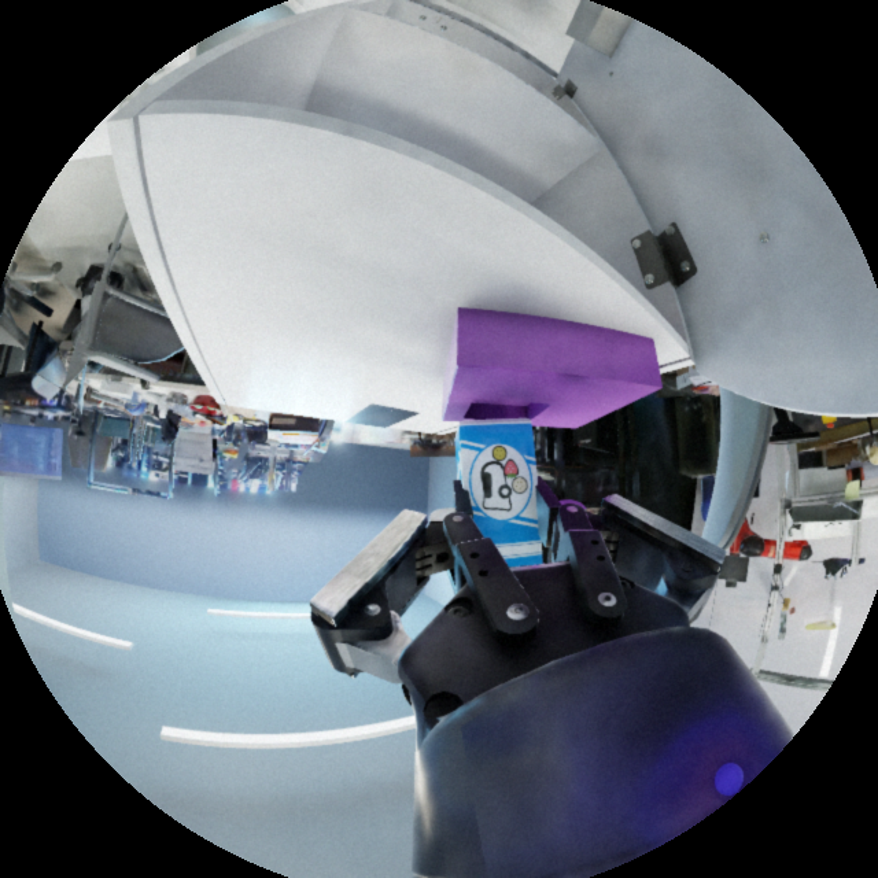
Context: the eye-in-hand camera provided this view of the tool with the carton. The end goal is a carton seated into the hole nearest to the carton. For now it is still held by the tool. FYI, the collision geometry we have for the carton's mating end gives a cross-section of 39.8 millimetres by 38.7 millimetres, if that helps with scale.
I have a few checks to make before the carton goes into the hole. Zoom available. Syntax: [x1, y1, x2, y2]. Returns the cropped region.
[410, 320, 650, 560]
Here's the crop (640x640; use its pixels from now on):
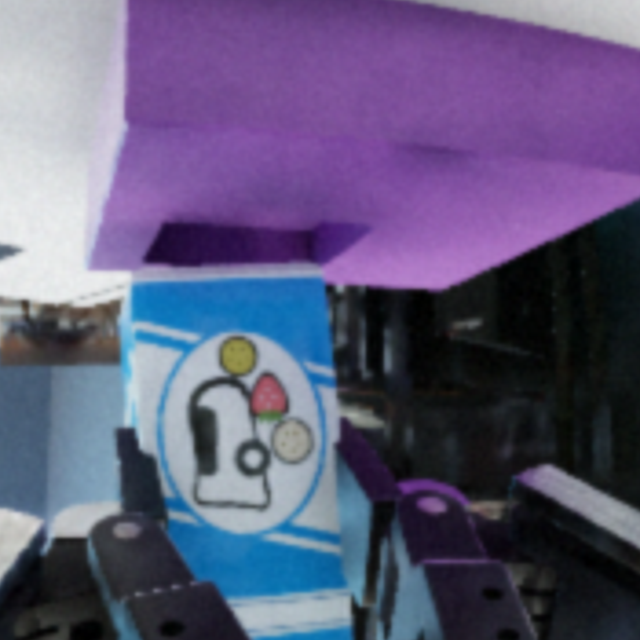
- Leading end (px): [212, 287]
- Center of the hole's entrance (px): [251, 245]
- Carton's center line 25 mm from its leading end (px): [222, 404]
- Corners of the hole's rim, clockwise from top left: [169, 209], [381, 225], [313, 273], [140, 263]
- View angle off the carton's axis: 76.9°
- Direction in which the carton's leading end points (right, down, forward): [-0.05, -0.98, 0.20]
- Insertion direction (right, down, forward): [0.04, -0.98, 0.17]
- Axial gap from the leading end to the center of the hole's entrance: 9 mm
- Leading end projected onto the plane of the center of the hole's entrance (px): [212, 248]
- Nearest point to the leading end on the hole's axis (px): [251, 285]
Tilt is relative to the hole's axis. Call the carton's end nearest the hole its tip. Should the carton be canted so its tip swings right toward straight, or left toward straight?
Right
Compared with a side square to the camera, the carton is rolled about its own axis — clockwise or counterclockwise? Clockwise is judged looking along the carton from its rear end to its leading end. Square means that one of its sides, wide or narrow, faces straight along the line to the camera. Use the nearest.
Clockwise
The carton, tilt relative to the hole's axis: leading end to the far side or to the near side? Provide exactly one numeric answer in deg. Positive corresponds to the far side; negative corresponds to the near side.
0.9
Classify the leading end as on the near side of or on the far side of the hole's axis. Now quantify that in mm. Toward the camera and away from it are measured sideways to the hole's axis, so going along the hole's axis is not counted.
Unclear from this view: probably between 6 mm to the near side and 7 mm to the far side. A closer look or another angle would help.
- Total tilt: 5.5°
